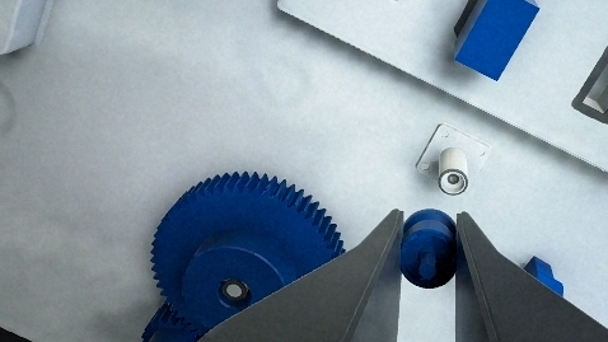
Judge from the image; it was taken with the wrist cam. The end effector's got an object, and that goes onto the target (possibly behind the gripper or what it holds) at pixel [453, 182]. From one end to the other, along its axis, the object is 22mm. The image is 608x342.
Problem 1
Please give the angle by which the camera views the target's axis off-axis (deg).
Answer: 27.9 degrees
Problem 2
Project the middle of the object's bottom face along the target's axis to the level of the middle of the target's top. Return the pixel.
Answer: [432, 190]
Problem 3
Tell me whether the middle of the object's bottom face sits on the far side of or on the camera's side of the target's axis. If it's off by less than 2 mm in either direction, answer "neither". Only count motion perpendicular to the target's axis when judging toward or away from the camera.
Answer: far side
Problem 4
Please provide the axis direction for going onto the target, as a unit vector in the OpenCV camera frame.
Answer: [0.08, -0.30, 0.95]
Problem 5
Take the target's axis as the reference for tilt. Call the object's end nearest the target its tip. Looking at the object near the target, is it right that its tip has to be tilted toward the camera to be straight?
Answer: Yes
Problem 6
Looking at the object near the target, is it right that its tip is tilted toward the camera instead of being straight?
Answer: No
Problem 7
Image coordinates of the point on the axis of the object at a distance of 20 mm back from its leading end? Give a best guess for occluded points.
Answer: [427, 268]
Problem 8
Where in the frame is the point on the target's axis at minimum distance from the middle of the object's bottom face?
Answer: [453, 229]
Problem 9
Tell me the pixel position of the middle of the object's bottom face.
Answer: [430, 237]
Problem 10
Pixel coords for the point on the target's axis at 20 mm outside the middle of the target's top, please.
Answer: [453, 220]
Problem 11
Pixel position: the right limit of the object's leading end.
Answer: [460, 238]
